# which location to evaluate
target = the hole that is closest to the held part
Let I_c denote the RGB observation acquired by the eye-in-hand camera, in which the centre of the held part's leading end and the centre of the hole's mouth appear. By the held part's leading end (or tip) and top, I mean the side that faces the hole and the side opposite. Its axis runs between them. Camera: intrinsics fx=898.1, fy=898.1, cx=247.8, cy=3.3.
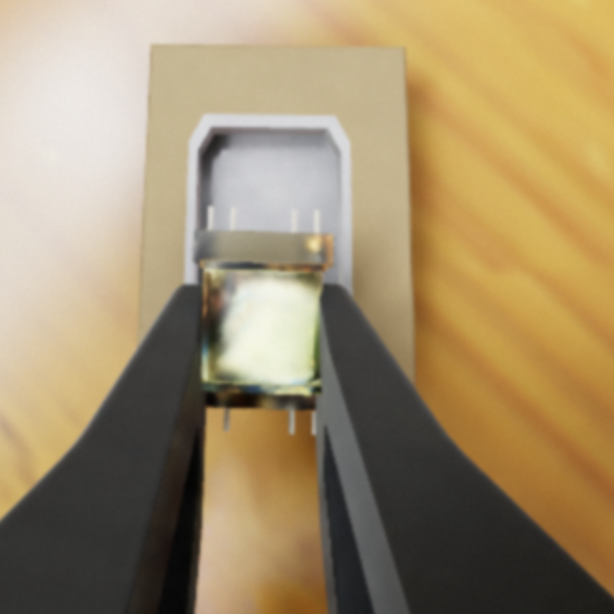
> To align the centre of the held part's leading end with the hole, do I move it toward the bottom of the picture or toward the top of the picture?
up
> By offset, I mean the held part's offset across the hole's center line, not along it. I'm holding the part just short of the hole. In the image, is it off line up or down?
down
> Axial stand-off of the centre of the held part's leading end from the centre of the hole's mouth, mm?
Hard to tell when looking along the axis: roughly 13 to 28 mm. A look from the side would help.
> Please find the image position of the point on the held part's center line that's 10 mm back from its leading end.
(261,323)
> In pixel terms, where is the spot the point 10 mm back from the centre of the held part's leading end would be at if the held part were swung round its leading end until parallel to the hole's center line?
(261,321)
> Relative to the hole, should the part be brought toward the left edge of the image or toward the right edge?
It should be brought toward the right edge.
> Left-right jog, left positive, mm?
-1.0 mm
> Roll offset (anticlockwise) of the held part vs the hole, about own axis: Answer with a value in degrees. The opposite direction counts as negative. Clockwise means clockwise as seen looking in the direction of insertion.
-0.8
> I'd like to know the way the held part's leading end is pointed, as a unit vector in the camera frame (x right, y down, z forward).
[0.01, 0.25, 0.97]
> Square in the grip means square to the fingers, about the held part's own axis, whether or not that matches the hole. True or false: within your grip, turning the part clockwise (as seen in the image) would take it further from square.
True
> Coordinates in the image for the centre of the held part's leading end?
(261,315)
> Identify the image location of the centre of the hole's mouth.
(268,229)
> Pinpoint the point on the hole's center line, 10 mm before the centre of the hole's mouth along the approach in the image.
(268,227)
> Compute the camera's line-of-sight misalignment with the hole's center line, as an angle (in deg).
1.6
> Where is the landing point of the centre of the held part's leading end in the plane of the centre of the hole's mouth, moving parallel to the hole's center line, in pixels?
(262,305)
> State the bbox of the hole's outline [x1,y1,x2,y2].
[191, 126, 343, 339]
